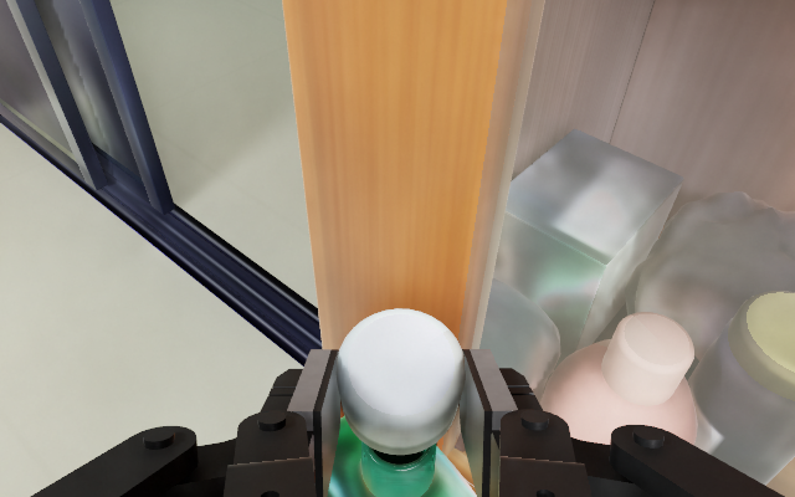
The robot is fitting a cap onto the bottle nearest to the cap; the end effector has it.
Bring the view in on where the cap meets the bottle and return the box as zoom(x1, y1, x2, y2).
zoom(300, 267, 530, 497)
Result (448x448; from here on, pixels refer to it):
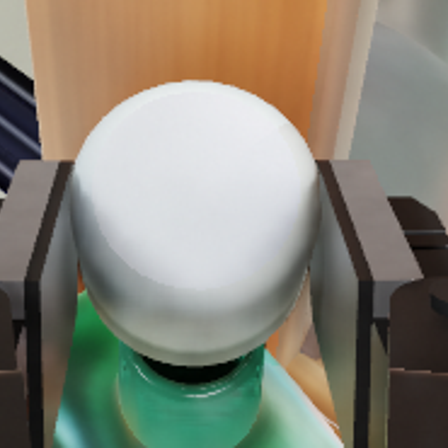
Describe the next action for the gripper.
Swing the cap's upper end 13° further from the camera, pivoting on its leading end. Then guide it straight on.
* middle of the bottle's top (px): (192,326)
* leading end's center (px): (193,250)
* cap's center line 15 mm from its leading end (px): (194,212)
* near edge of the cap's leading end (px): (188,366)
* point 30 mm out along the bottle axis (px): (197,215)
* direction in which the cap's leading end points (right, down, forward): [-0.01, 0.52, 0.85]
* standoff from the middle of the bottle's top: 21.3 mm
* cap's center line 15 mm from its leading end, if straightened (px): (195,188)
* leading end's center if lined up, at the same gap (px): (195,251)
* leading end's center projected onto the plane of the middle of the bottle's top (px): (190,326)
